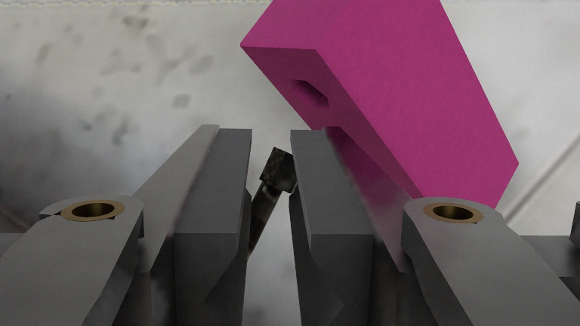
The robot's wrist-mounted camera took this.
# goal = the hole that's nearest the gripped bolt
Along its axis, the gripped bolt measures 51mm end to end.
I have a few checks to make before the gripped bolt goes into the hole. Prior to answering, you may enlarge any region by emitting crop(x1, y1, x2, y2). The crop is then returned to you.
crop(160, 30, 390, 260)
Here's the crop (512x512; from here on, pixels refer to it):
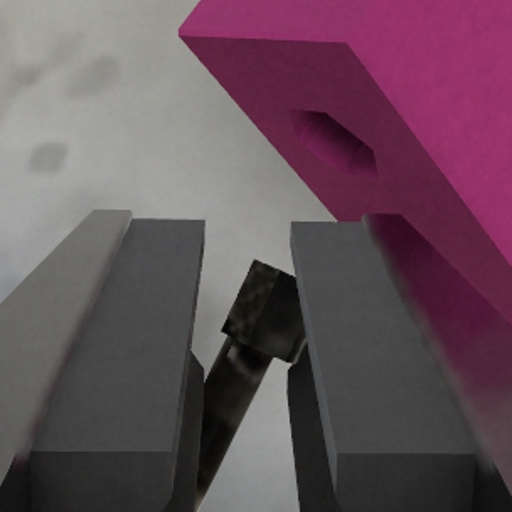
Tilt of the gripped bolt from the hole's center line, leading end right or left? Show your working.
Leading end at (292, 275)
20 mm back along its center line: (211, 445)
If it were straight, that would be at (185, 431)
The difference has a component of 30.5 px right
At about 9.64 px/mm, that's 30.5 / 9.64 = 3.2 mm
Its back end leans asin(3.2 / 20) = 9° that way, so its leading end points left
=> Left
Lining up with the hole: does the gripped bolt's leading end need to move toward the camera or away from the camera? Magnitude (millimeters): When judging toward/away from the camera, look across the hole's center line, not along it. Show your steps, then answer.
Leading end at (292, 275), hole at (334, 144)
Gap along the axis ≈ 16.3 mm
Pushed straight in, it lands at (373, 158)
Its miss has a component of 10.7 px toward the camera
Scale that way ≈ 3.5 px/mm
Offset = 10.7 / 3.5 = 3.1 mm
=> Away, 3.1 mm
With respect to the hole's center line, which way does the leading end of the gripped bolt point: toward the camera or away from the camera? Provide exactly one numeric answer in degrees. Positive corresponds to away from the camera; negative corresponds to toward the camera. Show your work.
If it were straight, the gripped bolt would be seen about 74° from end-on
It's seen about 88° from end-on
Its back end leans 88 - 74 = 14° away from the camera, so its leading end points toward the camera
=> -14
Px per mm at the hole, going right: 8.9
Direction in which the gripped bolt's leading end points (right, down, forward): [0.43, -0.90, 0.01]
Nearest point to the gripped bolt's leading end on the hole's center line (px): (254, 258)
